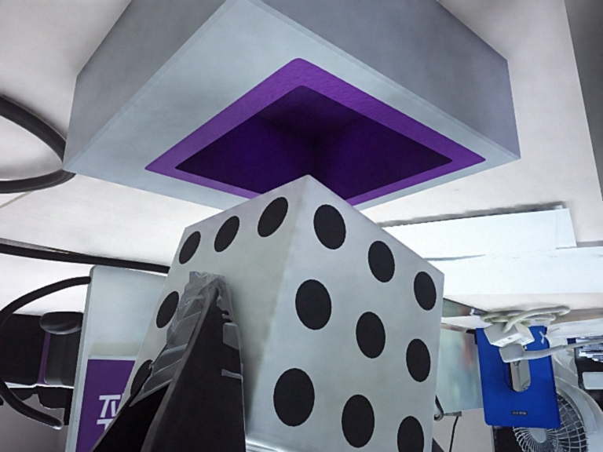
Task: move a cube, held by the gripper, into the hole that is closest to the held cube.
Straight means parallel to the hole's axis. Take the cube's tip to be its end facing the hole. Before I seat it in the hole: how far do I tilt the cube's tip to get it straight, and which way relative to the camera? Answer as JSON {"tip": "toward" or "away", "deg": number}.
{"tip": "toward", "deg": 12}

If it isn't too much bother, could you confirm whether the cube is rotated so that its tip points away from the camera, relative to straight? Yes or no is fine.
Yes

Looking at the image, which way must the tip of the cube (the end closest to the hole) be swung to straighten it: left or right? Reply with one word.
left

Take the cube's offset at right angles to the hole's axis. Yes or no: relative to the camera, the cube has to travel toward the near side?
Yes

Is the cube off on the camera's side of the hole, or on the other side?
the other side
